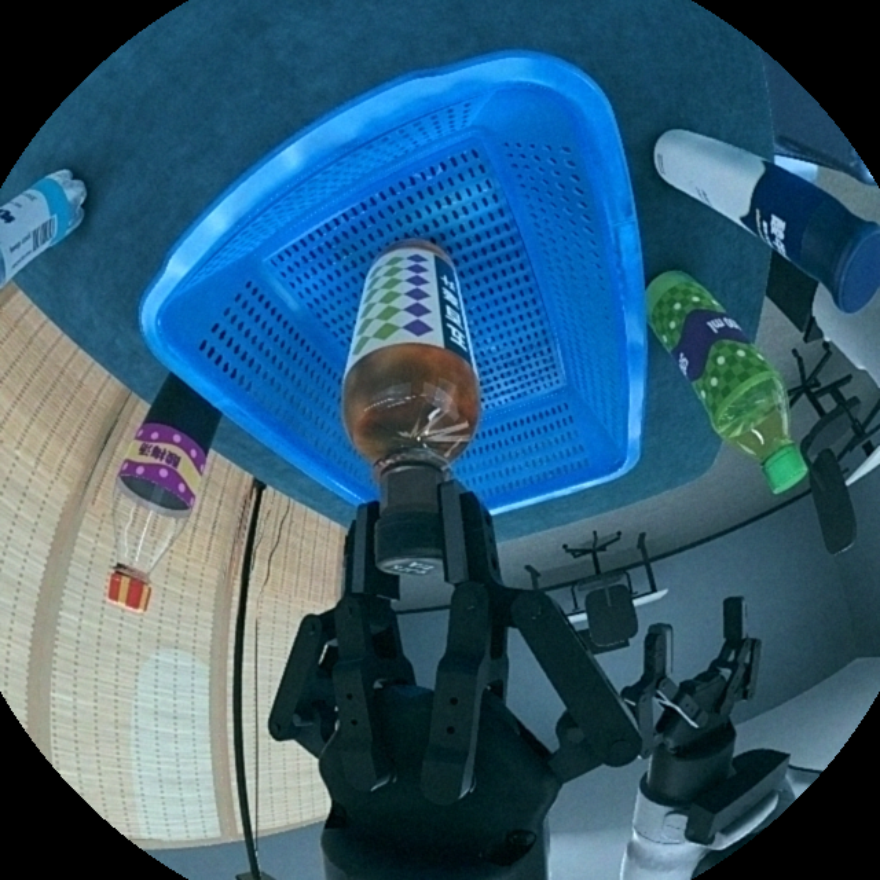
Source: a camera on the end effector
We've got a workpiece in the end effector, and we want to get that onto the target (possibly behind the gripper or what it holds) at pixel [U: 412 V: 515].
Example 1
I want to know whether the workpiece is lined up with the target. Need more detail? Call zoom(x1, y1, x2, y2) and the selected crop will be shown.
zoom(370, 450, 510, 590)
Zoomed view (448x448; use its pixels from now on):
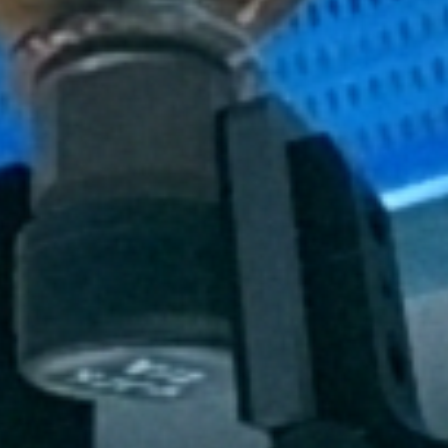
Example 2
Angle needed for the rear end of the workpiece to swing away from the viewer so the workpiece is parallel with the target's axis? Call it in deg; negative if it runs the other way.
-1
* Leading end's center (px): (143, 244)
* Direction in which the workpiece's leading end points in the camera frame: [-0.06, -0.82, 0.57]
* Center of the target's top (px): (136, 210)
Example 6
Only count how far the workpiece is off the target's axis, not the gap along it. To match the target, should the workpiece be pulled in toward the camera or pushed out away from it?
Pulled in
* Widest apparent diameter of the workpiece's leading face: 253 px
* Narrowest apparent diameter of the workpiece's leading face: 91 px
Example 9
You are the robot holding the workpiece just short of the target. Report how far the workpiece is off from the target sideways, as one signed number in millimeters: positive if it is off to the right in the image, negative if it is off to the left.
+0.8 mm
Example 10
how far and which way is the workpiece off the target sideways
0.8 mm right
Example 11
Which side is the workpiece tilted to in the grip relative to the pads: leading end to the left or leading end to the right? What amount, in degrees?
0°
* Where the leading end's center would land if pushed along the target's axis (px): (143, 221)
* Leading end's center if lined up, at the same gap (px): (136, 233)
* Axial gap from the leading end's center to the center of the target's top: 3.0 mm
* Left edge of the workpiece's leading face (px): (17, 245)
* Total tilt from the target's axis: 1°
